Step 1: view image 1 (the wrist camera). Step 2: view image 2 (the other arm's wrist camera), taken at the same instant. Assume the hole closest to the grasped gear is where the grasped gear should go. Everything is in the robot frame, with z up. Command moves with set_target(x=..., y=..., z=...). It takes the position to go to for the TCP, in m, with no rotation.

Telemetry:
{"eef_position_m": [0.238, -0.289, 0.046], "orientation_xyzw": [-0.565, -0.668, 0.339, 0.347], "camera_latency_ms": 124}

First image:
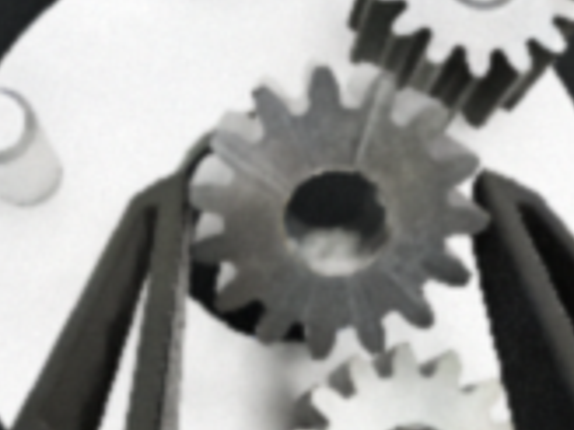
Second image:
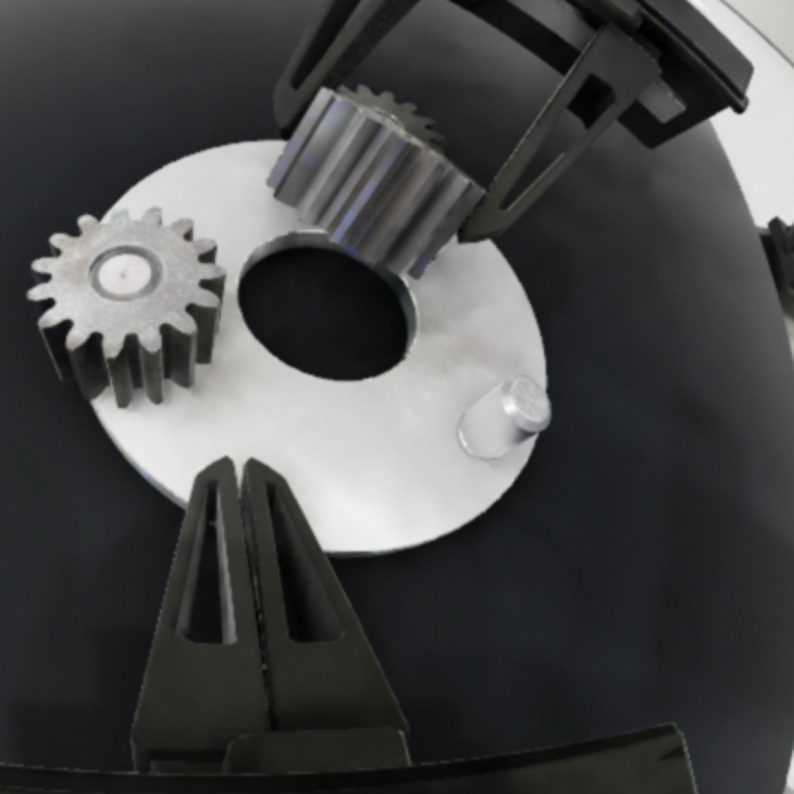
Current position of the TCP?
[0.238, -0.289, 0.046]
